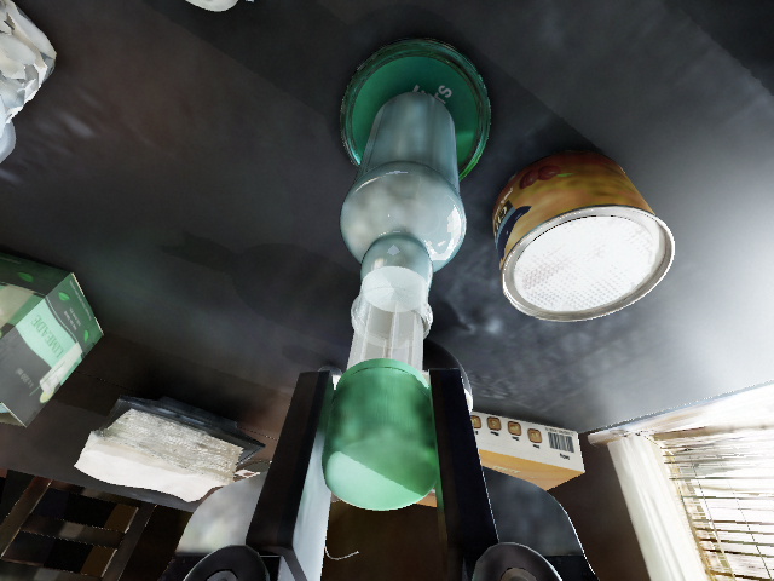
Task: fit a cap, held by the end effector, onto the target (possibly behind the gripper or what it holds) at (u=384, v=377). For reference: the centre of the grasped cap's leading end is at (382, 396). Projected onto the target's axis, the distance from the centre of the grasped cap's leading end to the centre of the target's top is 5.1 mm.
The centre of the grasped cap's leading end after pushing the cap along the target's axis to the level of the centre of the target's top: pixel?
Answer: (384, 378)

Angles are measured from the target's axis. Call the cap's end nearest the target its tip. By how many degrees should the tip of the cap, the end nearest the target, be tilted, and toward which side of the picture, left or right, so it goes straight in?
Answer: 4° to the right

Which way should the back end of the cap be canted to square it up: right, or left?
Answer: It should be canted left.

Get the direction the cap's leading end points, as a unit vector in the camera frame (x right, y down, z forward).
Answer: [0.01, -0.44, 0.90]

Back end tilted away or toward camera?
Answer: toward

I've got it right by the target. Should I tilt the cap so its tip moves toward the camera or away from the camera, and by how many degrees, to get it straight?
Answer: Tip toward the camera, 20°
